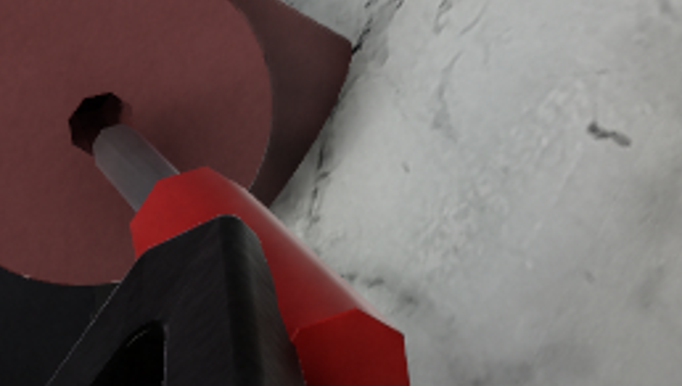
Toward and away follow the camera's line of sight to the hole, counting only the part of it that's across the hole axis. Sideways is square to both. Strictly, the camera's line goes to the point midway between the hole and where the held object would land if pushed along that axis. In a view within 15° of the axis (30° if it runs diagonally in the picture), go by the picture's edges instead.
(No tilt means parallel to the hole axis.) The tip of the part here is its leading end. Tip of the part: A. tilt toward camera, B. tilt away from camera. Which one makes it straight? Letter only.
A

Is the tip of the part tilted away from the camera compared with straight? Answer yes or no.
yes

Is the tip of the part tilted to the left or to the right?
The tip is tilted to the left.
